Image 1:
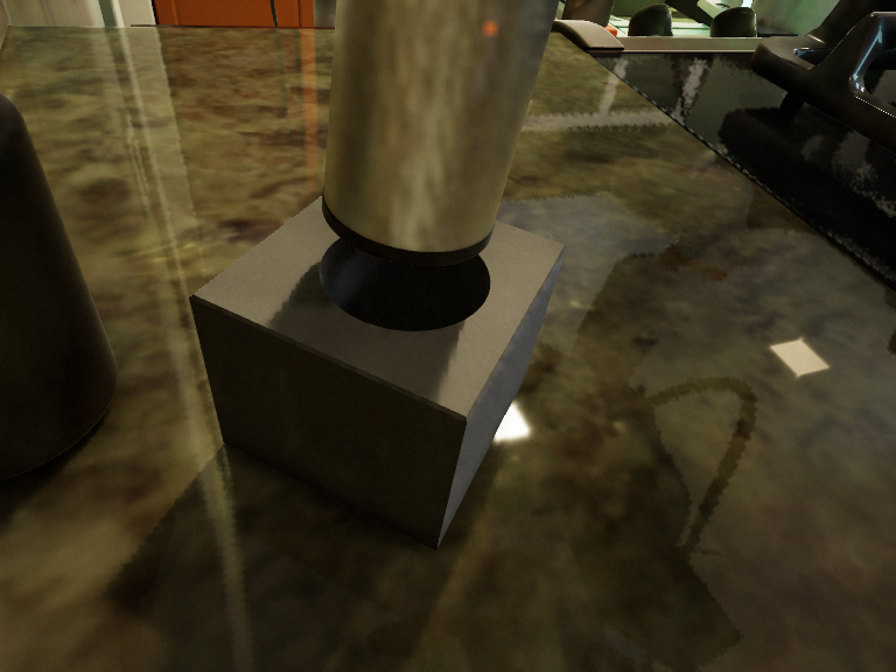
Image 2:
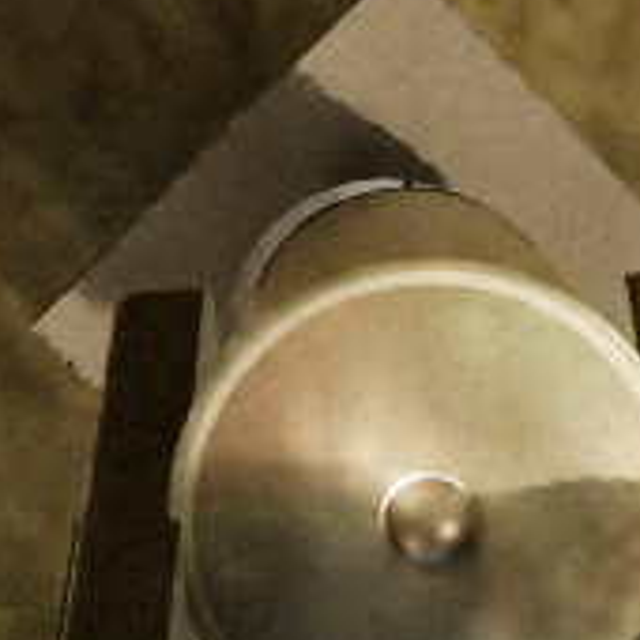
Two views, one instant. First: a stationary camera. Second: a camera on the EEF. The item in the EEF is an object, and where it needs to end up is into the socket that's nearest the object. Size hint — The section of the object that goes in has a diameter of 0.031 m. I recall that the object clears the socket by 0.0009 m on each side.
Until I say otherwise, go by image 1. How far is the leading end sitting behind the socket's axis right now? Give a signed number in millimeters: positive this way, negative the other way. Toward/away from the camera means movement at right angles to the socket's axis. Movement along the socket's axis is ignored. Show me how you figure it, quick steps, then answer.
Leading end at (408, 215), socket at (406, 271)
Gap along the axis ≈ 11.3 mm
Pushed straight in, it lands at (404, 265)
Its miss has a component of 6.5 px away from the viewer
Scale that way ≈ 3.19 px/mm
Offset = 6.5 / 3.19 = 2.0 mm
Answer: 2.0
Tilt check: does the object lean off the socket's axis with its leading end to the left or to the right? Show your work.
Leading end at (408, 215)
30 mm back along its center line: (439, 41)
If it were straight, that would be at (424, 41)
The difference has a component of 15.0 px to the right
At about 6.81 px/mm, that's 15.0 / 6.81 = 2.2 mm
Its rear end leans asin(2.2 / 30) = 4° that way, so its leading end points to the left
Answer: left
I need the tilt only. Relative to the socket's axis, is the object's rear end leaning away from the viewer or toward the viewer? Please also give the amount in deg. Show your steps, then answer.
Leading end at (408, 215)
30 mm back along its center line: (439, 41)
If it were straight, that would be at (424, 41)
The difference has a component of 2.3 px away from the viewer
At about 2.32 px/mm, that's 2.3 / 2.32 = 1.0 mm
Its rear end leans asin(1.0 / 30) = 2° that way, so its leading end points toward the viewer
Answer: 2° away
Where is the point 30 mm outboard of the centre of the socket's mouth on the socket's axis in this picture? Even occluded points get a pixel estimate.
(420, 122)
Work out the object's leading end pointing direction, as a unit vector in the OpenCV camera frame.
[-0.20, 0.72, 0.66]
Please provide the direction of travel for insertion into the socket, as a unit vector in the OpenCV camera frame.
[-0.12, 0.71, 0.69]
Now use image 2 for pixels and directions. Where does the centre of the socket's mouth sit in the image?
(385, 342)
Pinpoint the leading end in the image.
(407, 348)
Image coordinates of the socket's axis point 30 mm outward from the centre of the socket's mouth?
(385, 355)
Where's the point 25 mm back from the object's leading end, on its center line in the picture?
(411, 385)
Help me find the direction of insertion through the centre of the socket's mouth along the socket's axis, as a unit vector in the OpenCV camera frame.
[0.02, -0.06, 1.00]
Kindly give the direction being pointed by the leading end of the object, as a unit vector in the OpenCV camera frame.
[0.02, -0.14, 0.99]
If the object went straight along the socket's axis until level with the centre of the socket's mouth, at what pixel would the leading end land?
(406, 343)
